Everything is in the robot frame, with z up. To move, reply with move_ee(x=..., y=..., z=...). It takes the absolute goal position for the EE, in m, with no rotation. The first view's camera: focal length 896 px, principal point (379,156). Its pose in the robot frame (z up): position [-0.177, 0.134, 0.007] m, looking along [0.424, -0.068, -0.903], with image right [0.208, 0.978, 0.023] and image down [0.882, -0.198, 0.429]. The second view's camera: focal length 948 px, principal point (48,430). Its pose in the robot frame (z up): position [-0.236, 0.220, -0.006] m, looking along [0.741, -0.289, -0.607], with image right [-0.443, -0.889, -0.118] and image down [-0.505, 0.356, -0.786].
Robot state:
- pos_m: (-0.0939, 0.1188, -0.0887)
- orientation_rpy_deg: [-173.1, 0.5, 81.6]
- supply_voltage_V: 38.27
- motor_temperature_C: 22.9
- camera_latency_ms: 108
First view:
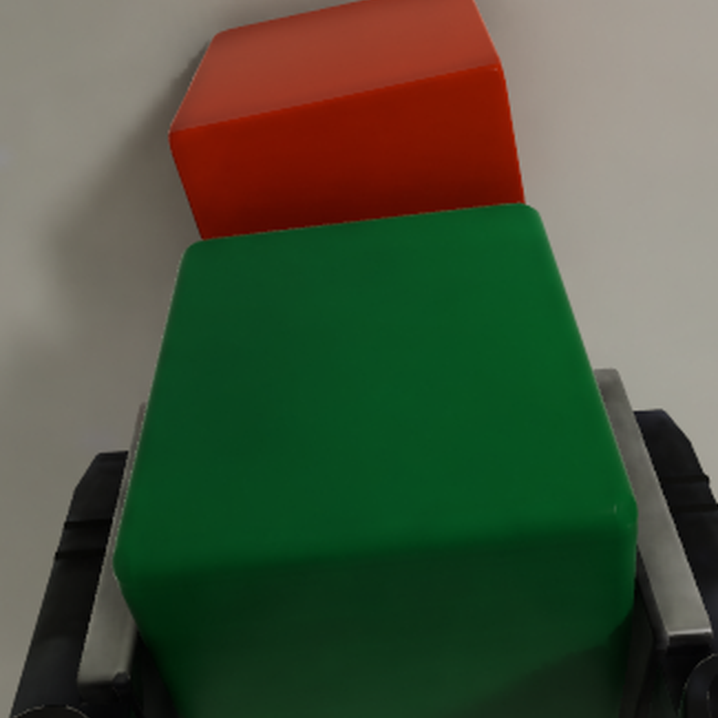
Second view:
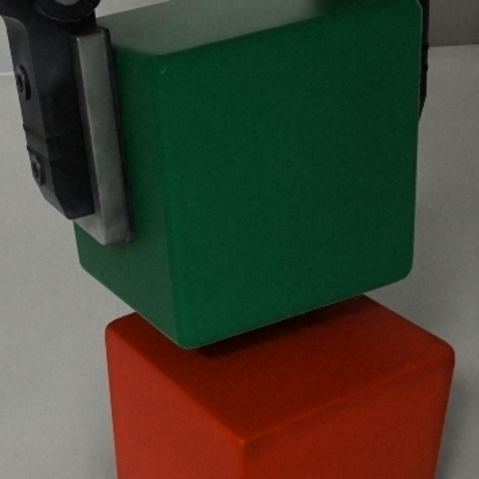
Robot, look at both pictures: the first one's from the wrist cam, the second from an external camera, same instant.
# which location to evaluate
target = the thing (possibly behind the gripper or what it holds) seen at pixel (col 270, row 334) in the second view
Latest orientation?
[-173.1, 0.5, 81.6]

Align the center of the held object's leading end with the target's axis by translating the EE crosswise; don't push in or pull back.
move_ee(x=-0.1083, y=0.1204, z=-0.0887)

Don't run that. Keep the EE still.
move_ee(x=-0.0939, y=0.1188, z=-0.0887)
